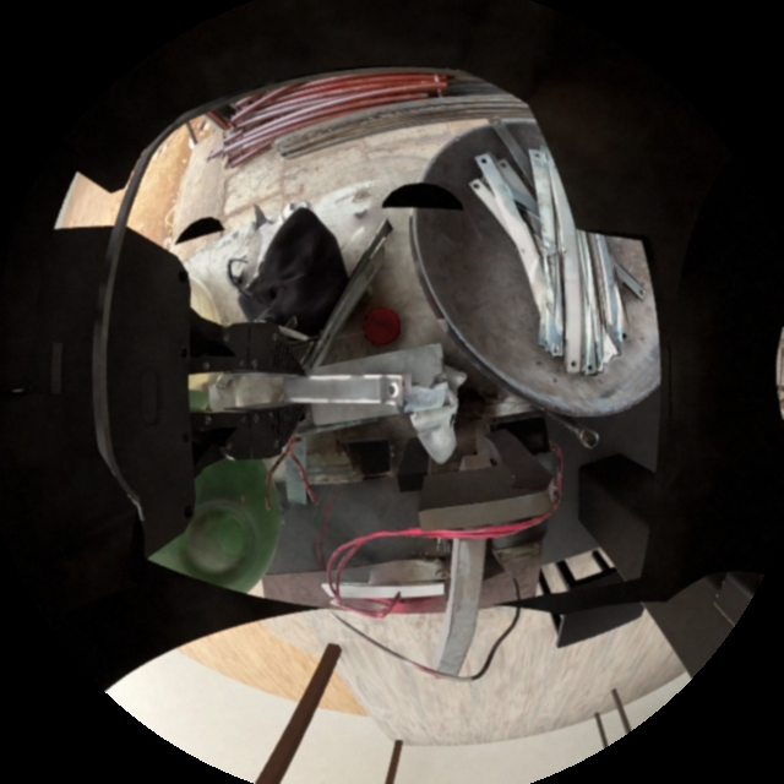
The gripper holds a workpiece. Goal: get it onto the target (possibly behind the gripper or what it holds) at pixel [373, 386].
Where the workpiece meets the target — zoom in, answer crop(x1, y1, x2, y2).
crop(220, 250, 480, 510)
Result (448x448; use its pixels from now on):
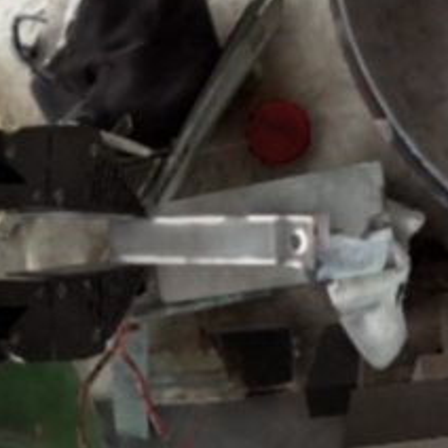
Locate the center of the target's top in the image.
(263, 236)
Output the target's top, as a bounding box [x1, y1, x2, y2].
[144, 160, 398, 304]
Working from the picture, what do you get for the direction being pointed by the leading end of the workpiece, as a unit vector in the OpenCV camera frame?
[0.03, -0.09, 1.00]
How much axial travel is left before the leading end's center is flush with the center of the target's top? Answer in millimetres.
Can't tell exactly when looking along the axis: roughly 0 to 16 mm. A look from the side would help.
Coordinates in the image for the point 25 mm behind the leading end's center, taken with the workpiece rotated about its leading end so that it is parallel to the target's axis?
(218, 234)
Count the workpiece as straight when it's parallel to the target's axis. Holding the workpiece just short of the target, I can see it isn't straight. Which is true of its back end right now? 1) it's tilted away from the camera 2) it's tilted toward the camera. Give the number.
2
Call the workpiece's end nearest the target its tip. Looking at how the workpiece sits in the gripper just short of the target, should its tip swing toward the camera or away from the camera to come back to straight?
Its tip should swing 8.0° toward the camera.
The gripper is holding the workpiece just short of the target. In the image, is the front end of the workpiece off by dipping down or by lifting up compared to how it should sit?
up
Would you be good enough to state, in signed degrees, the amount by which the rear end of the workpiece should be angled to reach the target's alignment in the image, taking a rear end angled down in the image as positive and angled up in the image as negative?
-2.4°
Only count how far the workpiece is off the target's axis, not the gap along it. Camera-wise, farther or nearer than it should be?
Farther
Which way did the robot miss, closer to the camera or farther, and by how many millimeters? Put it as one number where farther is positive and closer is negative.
+12 mm
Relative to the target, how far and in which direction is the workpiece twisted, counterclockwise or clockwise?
It's twisted 9.5° clockwise.
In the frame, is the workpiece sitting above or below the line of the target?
Above
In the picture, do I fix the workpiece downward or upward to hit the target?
Fix it downward in the picture.
